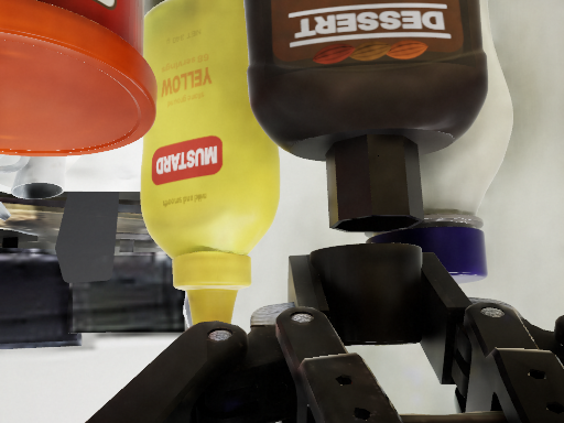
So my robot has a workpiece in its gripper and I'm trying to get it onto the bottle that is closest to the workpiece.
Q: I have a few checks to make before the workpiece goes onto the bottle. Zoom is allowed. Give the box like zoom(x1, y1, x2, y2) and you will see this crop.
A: zoom(240, 160, 480, 400)
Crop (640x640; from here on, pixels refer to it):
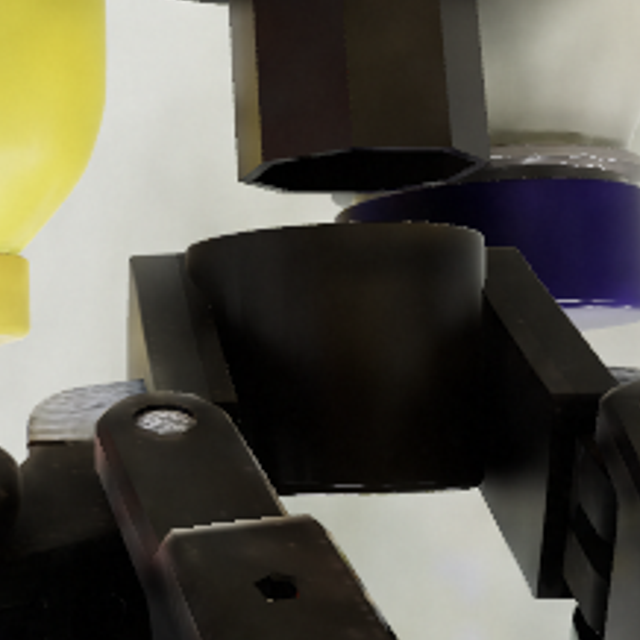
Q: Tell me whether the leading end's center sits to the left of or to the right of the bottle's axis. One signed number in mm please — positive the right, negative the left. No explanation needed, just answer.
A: -3.7
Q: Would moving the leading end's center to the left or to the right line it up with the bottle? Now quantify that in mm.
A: 3.7 mm right
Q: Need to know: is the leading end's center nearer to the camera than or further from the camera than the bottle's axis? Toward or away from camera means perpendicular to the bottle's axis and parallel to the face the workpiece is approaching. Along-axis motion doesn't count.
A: Further
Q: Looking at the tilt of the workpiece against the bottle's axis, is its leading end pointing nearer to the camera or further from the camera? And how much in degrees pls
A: 1° nearer
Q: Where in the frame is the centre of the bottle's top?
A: [362, 172]
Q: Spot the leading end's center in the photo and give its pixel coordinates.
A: [332, 243]
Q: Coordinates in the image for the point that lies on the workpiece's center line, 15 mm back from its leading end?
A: [340, 383]
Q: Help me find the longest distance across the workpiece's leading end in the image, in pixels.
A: 298
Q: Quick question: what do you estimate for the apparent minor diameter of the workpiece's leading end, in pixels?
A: 40
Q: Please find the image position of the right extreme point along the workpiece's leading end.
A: [483, 236]
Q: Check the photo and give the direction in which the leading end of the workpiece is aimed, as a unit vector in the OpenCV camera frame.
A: [-0.03, -0.98, 0.21]
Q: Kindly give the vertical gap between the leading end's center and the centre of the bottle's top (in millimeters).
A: 6.6
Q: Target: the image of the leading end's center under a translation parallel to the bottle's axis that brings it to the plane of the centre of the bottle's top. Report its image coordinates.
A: [328, 183]
